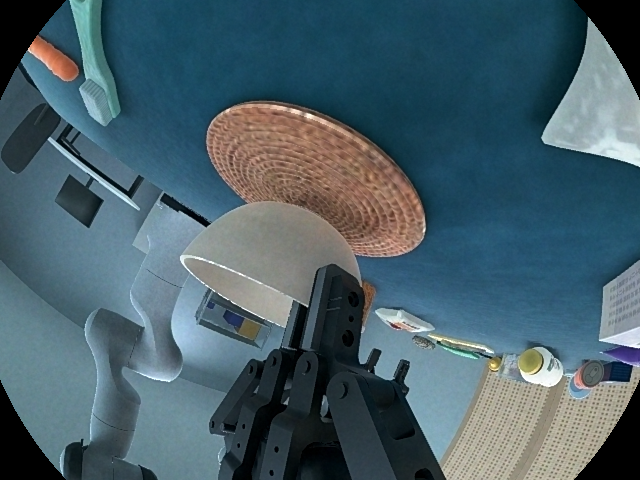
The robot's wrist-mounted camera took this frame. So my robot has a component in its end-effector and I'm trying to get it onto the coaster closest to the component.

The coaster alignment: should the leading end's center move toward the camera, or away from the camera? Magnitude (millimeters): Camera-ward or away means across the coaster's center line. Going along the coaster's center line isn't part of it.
13.0 mm toward
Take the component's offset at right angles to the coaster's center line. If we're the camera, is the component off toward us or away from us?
away from us
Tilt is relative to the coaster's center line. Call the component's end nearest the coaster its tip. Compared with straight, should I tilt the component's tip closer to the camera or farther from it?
Closer to the camera.
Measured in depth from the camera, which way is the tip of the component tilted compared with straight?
Away from the camera
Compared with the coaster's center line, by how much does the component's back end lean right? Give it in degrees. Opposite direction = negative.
0
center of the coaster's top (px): (304, 203)
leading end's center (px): (302, 228)
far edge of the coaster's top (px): (291, 232)
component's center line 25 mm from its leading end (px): (288, 257)
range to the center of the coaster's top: 16.5 cm
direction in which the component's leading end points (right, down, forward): [0.35, -0.81, 0.48]
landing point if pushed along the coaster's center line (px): (309, 213)
